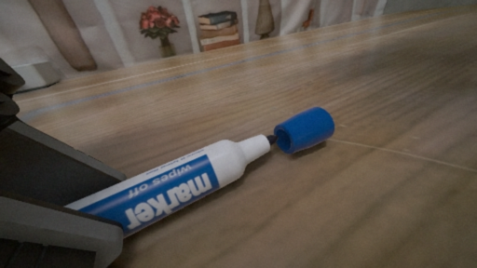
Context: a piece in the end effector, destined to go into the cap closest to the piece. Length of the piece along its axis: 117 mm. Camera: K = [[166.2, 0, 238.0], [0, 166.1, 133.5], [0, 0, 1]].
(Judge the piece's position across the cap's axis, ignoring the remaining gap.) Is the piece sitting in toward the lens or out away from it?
out
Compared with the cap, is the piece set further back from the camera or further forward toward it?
Further back
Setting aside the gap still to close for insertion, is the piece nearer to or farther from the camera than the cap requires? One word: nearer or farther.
farther
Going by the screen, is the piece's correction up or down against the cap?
The correction is down on the screen.
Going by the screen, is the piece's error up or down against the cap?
The error is up on the screen.
